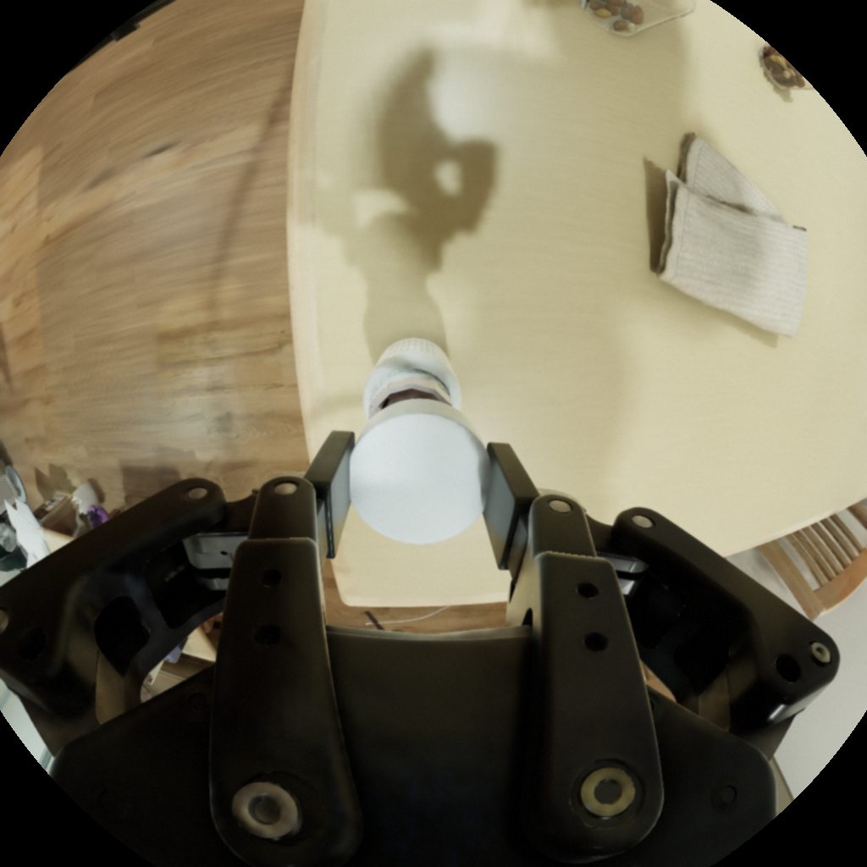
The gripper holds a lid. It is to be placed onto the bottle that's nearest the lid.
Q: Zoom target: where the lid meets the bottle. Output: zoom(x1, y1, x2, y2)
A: zoom(300, 340, 510, 550)
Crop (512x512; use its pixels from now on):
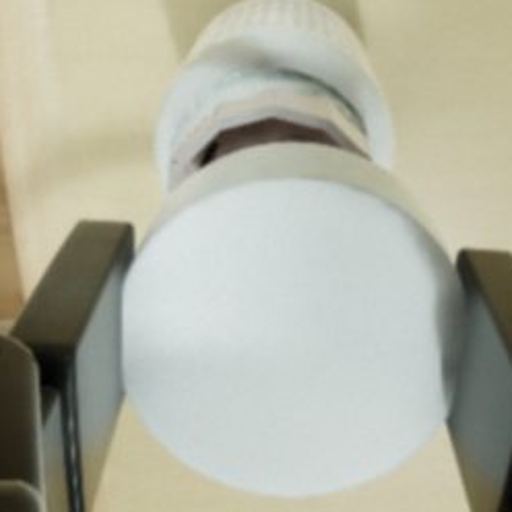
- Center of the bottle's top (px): (273, 213)
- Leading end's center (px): (292, 297)
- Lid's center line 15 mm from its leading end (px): (292, 346)
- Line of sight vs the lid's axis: 23°
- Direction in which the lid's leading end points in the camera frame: [-0.03, -0.32, 0.95]
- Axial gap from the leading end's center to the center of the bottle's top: 30.7 mm
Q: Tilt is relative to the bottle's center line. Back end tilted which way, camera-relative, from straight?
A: Toward the camera.
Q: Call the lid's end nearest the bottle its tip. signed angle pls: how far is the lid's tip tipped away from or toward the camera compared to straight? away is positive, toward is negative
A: +4°
